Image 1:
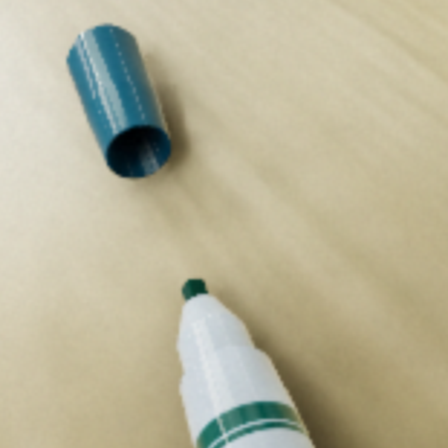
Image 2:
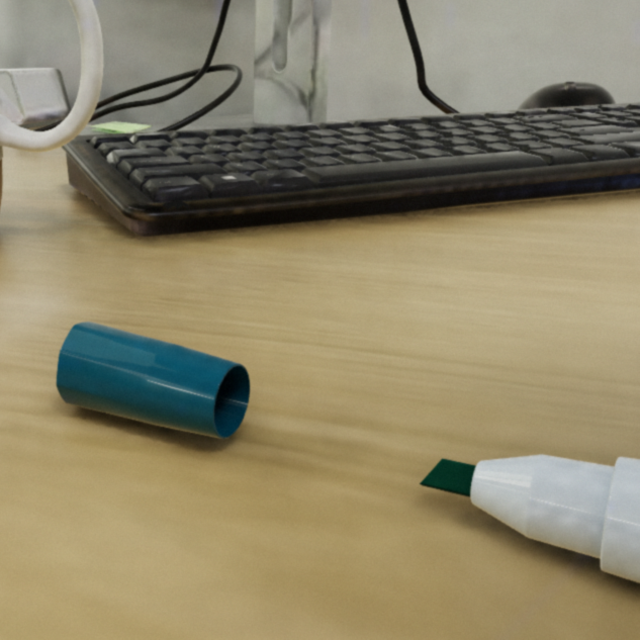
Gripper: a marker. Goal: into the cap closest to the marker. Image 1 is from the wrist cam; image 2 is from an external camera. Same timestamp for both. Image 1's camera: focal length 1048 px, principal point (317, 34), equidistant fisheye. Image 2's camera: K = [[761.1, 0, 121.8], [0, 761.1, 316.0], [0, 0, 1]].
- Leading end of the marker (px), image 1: (189, 282)
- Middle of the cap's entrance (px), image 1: (138, 152)
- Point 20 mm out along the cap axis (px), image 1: (163, 217)
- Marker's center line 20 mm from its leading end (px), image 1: (218, 362)
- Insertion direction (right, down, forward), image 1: [-0.36, -0.52, 0.77]
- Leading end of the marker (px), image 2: (423, 476)
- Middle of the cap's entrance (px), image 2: (232, 401)
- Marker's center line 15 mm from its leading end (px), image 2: (530, 501)
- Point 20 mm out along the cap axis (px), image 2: (339, 428)
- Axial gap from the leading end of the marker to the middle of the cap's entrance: 33.8 mm
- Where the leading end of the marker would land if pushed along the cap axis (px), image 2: (230, 423)
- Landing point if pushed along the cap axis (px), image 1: (144, 166)

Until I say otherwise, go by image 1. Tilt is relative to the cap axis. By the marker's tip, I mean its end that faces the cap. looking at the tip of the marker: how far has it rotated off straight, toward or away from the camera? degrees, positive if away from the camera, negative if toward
+3°

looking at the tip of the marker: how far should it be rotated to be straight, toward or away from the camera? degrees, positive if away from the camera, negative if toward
-3°

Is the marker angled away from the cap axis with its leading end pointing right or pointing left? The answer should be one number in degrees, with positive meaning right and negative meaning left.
1

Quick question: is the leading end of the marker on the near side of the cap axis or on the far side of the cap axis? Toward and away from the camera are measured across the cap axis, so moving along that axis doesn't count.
Far side

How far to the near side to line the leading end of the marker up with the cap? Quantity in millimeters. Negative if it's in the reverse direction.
4.1

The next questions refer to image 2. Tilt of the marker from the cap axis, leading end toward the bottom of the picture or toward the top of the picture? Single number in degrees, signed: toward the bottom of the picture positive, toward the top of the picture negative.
2

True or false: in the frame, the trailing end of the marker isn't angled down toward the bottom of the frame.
True
